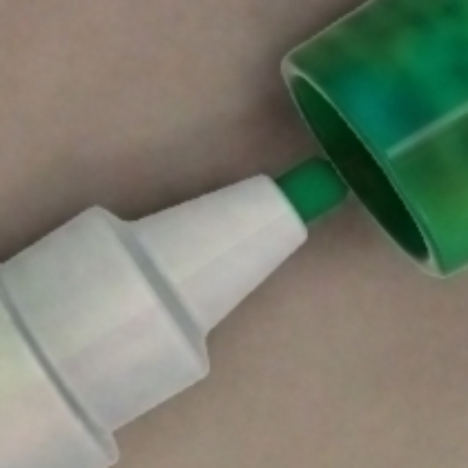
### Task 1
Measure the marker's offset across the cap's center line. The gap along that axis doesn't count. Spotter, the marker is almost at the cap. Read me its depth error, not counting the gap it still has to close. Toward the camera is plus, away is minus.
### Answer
-2.2 mm
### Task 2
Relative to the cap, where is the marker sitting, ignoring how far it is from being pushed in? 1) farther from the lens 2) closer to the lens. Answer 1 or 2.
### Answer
1
